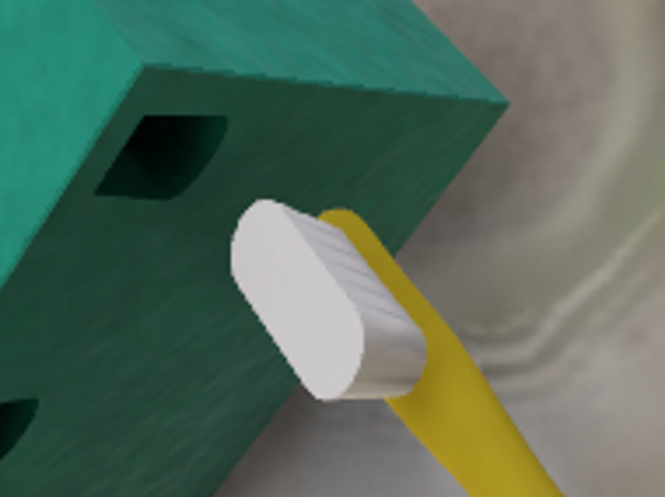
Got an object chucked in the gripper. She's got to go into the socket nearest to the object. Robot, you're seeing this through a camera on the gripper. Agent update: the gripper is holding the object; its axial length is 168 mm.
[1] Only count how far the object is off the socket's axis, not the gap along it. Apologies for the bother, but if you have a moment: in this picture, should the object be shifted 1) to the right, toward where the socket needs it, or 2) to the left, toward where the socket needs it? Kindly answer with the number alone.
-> 2
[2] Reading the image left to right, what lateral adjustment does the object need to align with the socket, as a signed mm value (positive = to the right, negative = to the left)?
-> -5.9 mm
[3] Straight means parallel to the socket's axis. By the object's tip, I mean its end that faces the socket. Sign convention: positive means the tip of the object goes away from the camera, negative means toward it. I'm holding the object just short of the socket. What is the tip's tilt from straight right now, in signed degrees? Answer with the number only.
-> 19
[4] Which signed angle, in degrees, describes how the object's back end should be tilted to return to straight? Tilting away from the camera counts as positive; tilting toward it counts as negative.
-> +19°
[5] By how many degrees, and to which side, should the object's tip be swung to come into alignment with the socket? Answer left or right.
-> 2 degrees, left
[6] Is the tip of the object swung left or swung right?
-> It's swung right.
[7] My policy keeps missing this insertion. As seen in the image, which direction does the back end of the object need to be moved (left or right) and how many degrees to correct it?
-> Right, 2 degrees
